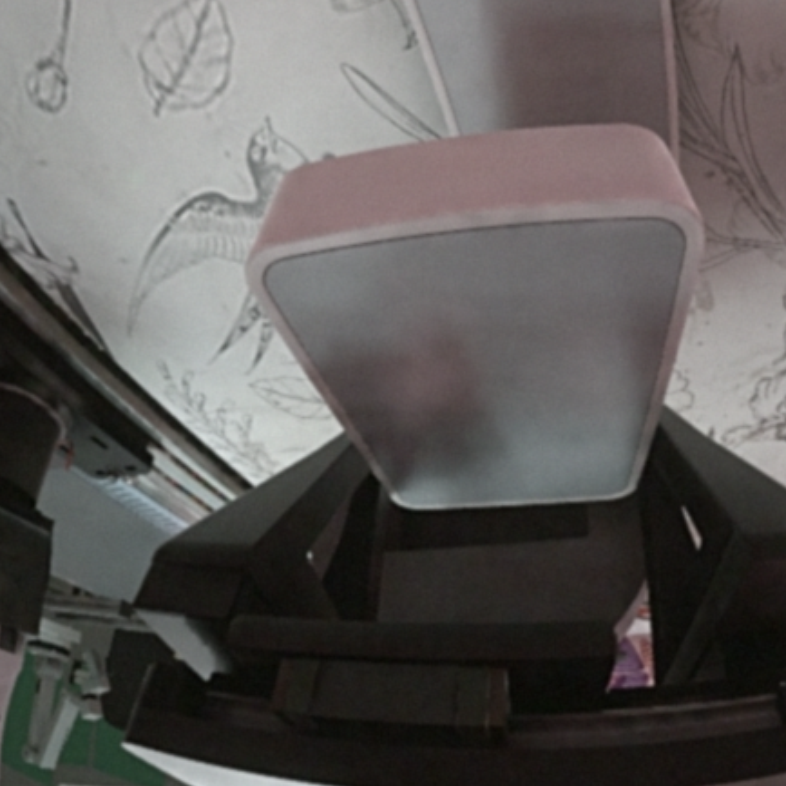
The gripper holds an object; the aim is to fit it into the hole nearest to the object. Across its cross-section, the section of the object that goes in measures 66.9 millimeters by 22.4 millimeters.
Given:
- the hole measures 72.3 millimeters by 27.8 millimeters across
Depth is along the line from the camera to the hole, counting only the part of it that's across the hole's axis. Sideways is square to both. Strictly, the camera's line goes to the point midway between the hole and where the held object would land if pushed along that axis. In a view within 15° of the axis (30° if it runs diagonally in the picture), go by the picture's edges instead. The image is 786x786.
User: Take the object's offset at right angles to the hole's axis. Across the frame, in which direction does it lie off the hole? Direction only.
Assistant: right
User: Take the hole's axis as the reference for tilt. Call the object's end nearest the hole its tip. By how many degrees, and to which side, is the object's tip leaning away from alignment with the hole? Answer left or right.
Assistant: 4.4 degrees, left
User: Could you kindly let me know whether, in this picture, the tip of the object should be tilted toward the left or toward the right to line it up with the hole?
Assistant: The tip should be tilted toward the right.
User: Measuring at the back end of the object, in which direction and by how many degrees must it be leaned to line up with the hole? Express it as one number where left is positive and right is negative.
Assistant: +4.4°
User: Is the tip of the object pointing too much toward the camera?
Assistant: No
